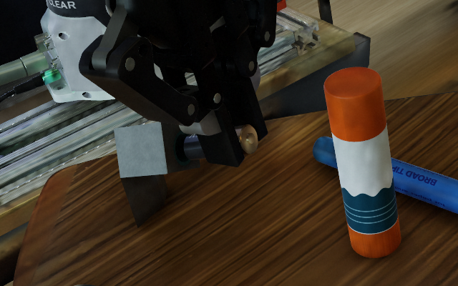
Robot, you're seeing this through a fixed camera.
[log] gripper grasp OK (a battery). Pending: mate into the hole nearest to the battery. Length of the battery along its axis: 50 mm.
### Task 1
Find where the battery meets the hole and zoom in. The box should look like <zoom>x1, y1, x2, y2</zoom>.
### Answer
<zoom>160, 70, 290, 200</zoom>
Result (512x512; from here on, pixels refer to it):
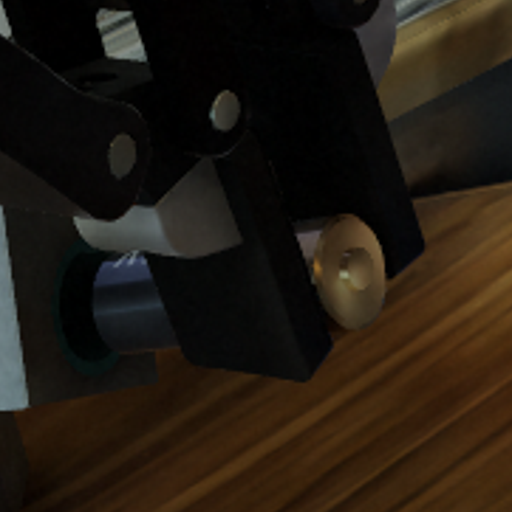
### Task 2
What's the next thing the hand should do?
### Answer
Swing the battery's back end 8 degrees further from the camera, pivoting on its leading end. Then push it straight in.
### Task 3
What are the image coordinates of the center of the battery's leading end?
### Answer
(122, 301)
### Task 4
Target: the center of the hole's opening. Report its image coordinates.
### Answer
(91, 305)
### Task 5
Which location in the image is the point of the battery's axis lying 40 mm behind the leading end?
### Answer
(311, 274)
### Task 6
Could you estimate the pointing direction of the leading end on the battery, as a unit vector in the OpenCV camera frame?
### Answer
[-0.67, 0.10, 0.74]
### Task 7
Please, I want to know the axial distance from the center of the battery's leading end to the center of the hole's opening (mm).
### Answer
6.4 mm
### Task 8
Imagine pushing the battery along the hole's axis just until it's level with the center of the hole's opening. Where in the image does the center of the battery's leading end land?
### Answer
(89, 305)
